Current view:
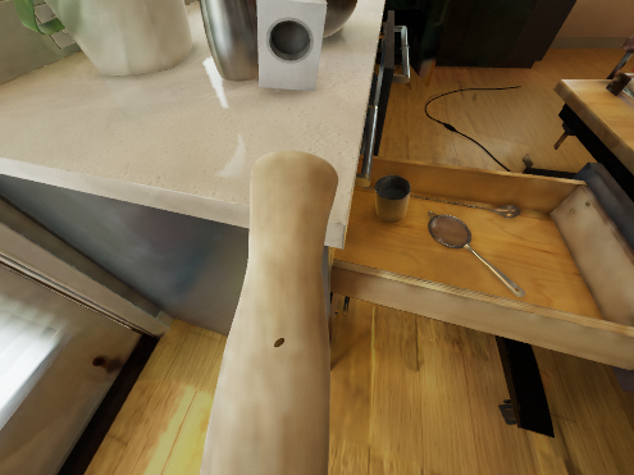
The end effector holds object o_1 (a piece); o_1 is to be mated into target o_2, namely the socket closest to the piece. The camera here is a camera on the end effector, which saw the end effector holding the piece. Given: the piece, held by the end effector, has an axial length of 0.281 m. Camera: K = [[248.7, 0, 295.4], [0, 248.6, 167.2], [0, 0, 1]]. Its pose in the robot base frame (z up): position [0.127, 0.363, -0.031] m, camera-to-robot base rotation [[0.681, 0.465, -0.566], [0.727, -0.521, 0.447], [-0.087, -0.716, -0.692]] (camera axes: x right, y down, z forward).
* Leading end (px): (295, 168)
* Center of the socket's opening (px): (289, 41)
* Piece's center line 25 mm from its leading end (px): (291, 212)
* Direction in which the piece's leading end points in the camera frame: [0.08, -0.86, 0.51]
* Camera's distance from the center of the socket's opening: 31.3 cm
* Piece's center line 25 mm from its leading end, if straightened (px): (295, 206)
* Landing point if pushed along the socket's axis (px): (295, 42)

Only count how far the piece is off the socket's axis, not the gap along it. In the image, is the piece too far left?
No

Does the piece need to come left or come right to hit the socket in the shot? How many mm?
Left, 6.8 mm

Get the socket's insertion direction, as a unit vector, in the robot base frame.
[-0.73, 0.68, 0.00]

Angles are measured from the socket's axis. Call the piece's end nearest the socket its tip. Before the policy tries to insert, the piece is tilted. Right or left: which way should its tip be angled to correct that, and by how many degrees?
Left, 3.9 degrees

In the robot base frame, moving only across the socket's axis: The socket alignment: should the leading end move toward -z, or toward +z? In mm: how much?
1.4 mm +z

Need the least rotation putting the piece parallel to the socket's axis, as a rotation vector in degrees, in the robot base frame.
[-10, -11, 6]

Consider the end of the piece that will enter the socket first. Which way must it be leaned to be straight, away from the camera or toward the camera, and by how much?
Away from the camera, 15.7°

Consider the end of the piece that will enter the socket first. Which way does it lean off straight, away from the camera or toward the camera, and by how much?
Toward the camera, 15.7°
